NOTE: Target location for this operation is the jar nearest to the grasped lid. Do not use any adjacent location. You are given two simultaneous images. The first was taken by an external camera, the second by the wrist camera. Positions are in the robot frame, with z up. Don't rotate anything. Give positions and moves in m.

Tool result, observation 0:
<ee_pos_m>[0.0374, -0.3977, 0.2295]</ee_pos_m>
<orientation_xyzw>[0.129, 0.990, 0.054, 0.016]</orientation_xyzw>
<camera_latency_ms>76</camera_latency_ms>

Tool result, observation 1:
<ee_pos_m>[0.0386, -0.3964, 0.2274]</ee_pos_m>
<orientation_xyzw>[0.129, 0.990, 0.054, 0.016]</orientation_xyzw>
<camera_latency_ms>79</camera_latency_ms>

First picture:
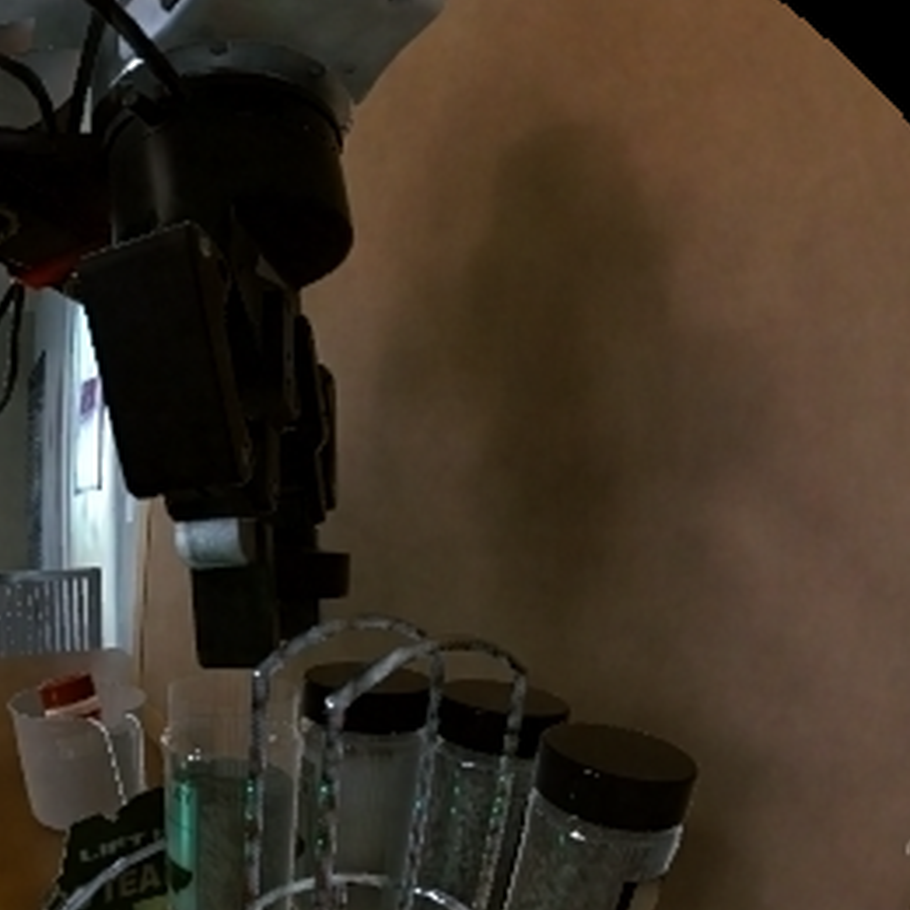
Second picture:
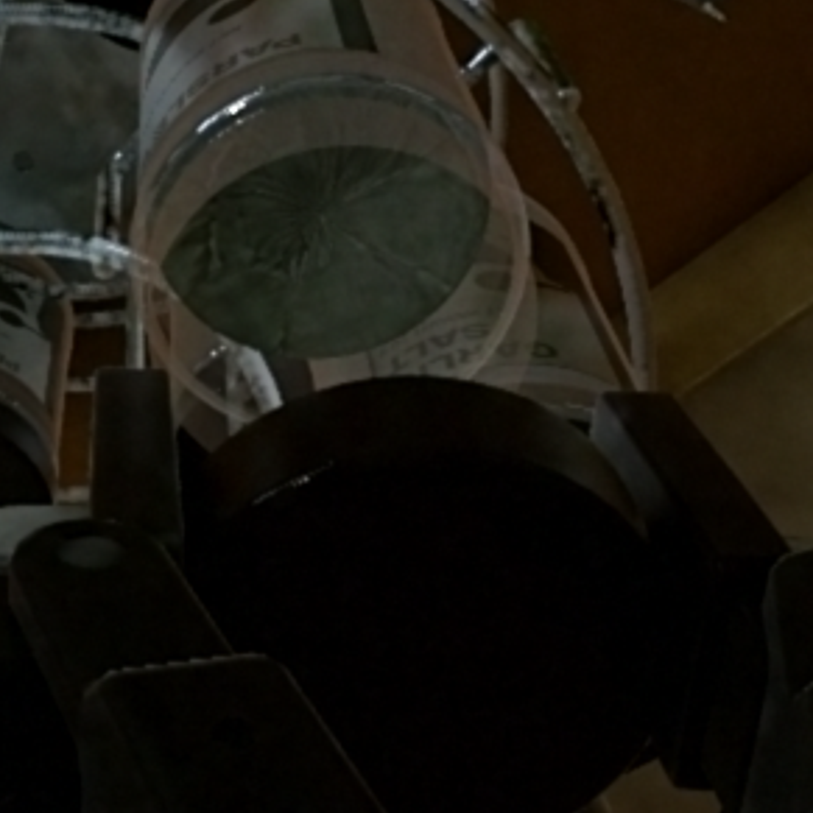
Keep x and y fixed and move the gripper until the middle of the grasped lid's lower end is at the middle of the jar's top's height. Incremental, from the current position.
[0.0000, 0.0000, -0.0446]
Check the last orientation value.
[0.129, 0.990, 0.054, 0.016]
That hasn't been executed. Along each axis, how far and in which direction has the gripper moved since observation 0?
[0.0012, 0.0013, -0.0021]
